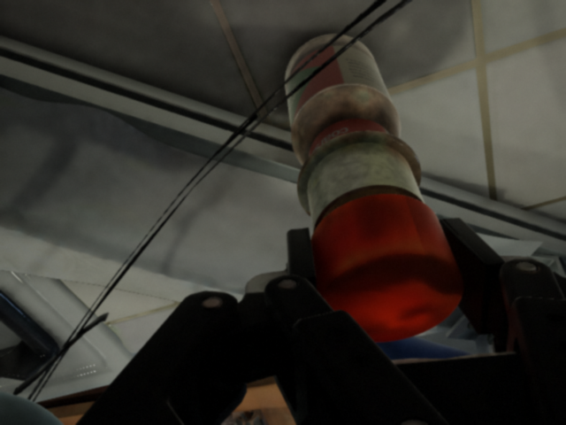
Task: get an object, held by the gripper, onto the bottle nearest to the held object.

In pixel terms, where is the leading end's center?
(374, 242)
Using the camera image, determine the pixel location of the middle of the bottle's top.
(371, 230)
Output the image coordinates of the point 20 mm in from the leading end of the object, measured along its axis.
(387, 291)
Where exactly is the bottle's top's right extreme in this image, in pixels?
(429, 215)
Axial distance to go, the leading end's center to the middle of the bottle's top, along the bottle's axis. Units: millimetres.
2.2 mm
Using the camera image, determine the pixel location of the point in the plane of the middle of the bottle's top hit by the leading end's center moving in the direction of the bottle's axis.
(373, 237)
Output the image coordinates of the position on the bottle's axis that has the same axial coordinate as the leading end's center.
(372, 235)
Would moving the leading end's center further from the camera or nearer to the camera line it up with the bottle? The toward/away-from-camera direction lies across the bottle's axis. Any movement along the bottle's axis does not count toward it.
nearer
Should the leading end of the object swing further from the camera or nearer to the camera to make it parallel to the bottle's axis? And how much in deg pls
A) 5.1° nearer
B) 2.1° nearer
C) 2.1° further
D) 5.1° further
C
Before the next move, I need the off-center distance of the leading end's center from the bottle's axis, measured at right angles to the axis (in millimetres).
3.5 mm
